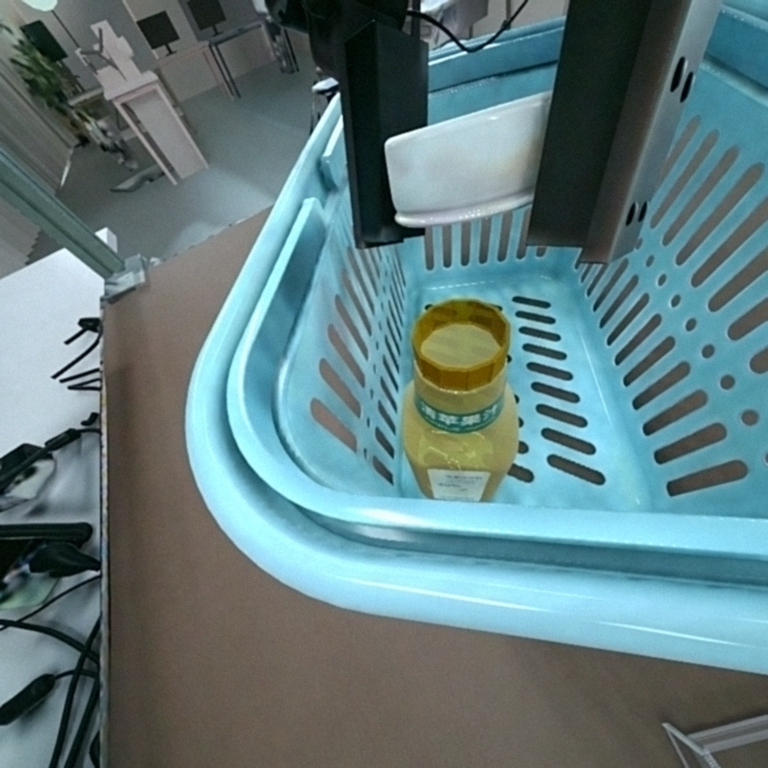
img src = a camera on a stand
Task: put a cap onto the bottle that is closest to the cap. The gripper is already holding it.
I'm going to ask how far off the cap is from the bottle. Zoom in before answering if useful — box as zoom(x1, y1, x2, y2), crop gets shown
zoom(270, 20, 660, 410)
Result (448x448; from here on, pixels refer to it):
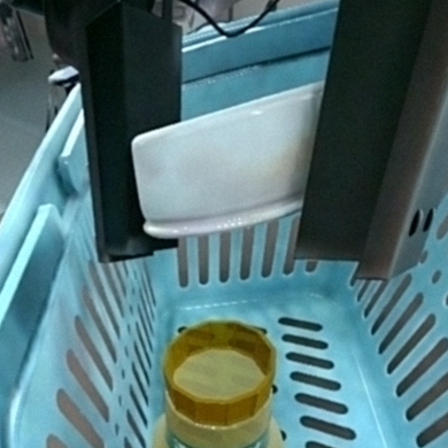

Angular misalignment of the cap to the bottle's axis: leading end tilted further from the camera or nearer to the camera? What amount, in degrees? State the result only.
nearer, 17°

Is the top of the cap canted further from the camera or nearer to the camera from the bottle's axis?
further

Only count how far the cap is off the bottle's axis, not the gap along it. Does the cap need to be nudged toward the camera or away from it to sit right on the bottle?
Toward it

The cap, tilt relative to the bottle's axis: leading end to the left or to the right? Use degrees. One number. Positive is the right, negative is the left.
5

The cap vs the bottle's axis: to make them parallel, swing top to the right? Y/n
yes
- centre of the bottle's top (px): (217, 358)
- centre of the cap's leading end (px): (228, 210)
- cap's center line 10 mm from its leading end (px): (226, 155)
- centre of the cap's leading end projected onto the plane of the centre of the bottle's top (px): (223, 325)
